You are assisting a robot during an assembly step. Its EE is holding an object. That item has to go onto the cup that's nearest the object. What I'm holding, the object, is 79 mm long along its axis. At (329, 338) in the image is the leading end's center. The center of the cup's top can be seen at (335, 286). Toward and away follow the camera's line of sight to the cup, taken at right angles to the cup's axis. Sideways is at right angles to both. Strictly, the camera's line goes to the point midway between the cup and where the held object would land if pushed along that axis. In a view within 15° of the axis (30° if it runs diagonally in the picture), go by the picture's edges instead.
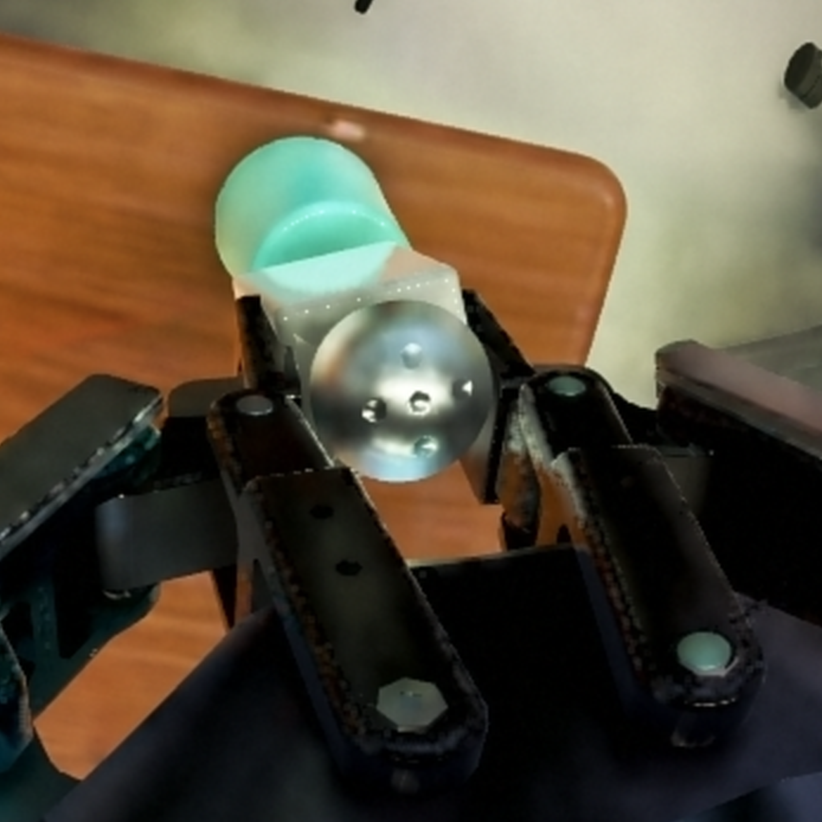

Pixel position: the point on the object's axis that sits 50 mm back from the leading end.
(376, 372)

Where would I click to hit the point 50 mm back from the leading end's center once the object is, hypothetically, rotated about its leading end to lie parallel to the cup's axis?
(373, 439)

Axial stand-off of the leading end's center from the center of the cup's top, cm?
1.56 cm

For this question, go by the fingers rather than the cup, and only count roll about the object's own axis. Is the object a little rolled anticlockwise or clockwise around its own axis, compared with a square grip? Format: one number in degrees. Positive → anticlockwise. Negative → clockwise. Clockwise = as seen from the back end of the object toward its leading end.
11.0

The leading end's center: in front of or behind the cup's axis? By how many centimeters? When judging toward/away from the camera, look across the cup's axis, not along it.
behind, 0.45 cm

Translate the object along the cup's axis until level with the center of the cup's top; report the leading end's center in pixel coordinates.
(319, 315)

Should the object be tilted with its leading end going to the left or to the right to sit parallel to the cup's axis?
right

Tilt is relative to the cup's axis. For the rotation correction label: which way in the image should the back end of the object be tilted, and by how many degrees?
Left, 5.8°

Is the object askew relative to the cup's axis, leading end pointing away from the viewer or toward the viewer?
away

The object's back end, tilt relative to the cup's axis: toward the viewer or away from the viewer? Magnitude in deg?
toward, 11.5 deg

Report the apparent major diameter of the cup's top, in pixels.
168 px

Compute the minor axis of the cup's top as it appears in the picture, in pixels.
158 px
